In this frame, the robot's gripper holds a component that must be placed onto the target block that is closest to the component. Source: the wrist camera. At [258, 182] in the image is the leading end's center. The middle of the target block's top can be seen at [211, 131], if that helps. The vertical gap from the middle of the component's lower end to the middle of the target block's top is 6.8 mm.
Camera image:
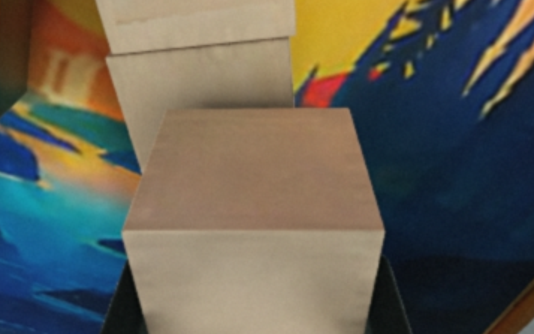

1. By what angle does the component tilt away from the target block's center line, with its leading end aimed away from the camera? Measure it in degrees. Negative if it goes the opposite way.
-1.1
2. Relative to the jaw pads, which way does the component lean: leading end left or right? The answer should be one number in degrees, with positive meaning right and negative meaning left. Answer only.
0.1
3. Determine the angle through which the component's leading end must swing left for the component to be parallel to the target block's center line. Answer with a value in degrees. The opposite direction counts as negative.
-1.2
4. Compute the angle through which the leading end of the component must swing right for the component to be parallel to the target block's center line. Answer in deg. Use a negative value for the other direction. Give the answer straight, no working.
1.2
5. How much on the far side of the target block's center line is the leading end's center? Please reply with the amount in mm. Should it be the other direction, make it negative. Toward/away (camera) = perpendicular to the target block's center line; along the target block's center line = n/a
14
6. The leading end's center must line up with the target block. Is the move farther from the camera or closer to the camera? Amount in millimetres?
Closer, 14 mm
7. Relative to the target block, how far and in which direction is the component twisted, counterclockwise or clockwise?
It's twisted 5.7° clockwise.
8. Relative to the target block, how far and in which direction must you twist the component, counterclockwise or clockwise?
Twist it 5.7° counterclockwise.
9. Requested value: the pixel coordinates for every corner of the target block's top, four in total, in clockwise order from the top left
[103, 56], [289, 37], [301, 193], [150, 204]
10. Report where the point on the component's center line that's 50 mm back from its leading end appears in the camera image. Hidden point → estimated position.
[255, 290]
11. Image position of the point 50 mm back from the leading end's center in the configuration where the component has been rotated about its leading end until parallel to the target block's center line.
[252, 287]
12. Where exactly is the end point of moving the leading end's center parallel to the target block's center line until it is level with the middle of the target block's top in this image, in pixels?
[259, 171]
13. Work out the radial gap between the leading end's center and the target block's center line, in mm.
23 mm
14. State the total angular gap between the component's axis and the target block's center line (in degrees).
1.6°
